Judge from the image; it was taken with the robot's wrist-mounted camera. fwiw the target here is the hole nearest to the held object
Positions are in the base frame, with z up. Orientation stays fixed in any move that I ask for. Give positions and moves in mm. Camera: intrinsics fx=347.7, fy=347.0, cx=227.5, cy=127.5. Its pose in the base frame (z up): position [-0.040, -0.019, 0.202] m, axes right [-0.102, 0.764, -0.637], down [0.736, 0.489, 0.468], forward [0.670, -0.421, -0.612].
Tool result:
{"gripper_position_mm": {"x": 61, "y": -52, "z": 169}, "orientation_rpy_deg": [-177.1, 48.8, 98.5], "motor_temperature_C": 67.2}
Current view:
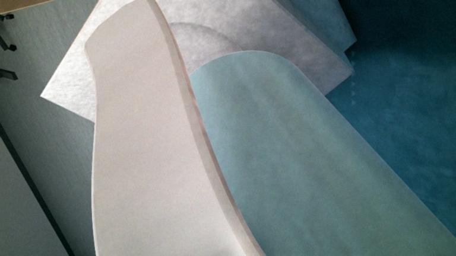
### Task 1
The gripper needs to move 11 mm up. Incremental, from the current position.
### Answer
{"x": 0, "y": 0, "z": 11}
